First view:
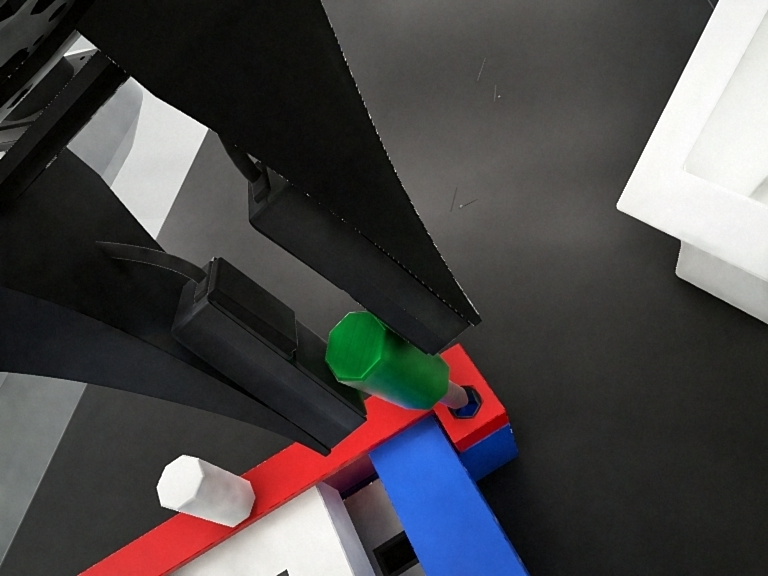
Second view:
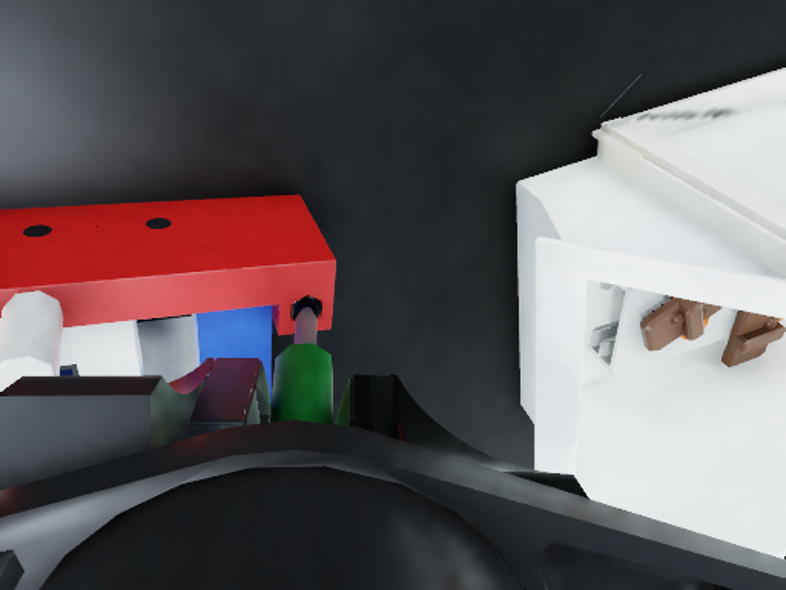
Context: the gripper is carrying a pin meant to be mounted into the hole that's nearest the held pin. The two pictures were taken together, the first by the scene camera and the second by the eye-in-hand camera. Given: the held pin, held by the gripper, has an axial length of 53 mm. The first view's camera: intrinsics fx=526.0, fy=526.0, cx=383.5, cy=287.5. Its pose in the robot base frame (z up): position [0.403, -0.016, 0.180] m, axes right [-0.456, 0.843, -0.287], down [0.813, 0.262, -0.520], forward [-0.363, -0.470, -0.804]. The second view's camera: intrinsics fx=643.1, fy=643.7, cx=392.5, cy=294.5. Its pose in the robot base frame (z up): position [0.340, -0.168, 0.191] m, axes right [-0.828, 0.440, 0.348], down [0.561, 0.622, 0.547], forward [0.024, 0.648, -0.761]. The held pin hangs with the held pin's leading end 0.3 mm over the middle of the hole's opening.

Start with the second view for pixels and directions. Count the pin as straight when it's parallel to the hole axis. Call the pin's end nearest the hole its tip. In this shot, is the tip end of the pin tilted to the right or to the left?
It's tilted to the right.

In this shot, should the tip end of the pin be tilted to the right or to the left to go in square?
It should be tilted to the left.

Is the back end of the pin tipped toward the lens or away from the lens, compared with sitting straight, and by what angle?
Toward the lens, 6.4°
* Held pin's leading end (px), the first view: (463, 401)
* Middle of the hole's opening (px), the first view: (463, 402)
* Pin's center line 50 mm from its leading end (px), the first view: (362, 348)
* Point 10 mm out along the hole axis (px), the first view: (457, 388)
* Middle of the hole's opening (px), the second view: (306, 310)
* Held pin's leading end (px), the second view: (306, 310)
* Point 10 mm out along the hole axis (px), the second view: (315, 330)
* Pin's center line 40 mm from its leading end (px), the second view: (302, 406)
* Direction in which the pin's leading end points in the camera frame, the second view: [-0.09, -0.54, 0.83]
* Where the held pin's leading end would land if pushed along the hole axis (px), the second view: (306, 310)
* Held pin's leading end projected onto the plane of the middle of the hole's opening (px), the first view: (463, 401)
